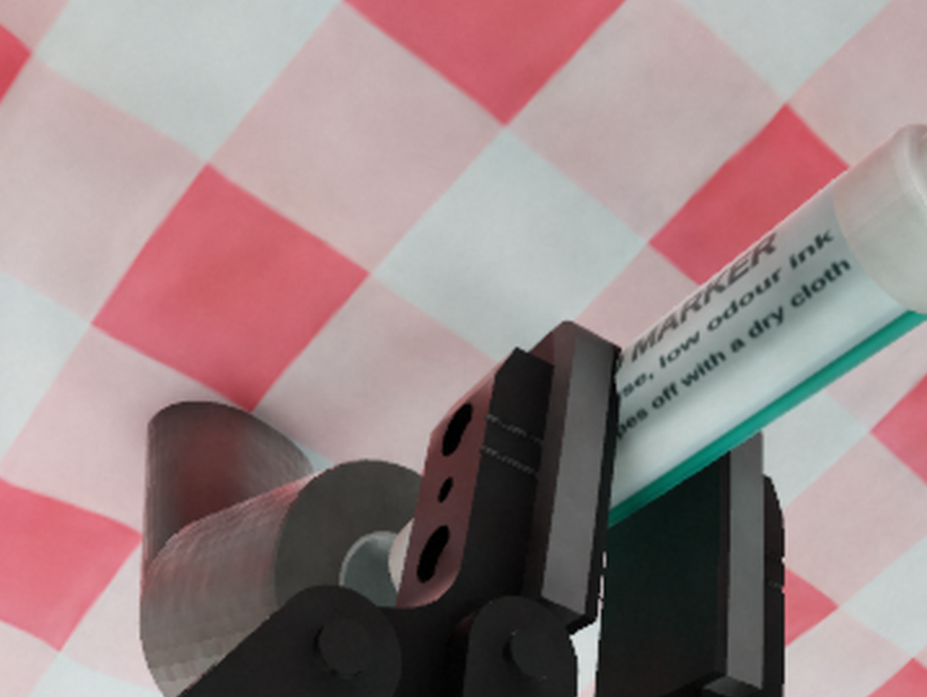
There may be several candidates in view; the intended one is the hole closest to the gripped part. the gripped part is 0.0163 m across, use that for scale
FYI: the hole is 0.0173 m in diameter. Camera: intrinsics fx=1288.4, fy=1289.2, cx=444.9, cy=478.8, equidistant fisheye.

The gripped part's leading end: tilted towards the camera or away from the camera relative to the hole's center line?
away
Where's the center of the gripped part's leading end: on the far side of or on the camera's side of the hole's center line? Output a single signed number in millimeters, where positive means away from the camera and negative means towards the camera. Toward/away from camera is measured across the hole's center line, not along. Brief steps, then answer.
Leading end at [432, 573], hole at [389, 591]
Gap along the axis ≈ 16.7 mm
Pushed straight in, it lands at [366, 590]
Its miss has a component of 21.8 px towards the camera
Scale that way ≈ 5.11 px/mm
Offset = 21.8 / 5.11 = 4.3 mm
So: -4.3
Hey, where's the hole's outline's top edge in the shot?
[376, 537]
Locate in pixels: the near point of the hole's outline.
[346, 602]
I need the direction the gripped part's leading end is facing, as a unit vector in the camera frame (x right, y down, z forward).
[-0.49, 0.40, 0.77]
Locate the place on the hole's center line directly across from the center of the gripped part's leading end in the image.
[456, 574]
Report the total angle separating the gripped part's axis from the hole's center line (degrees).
13°
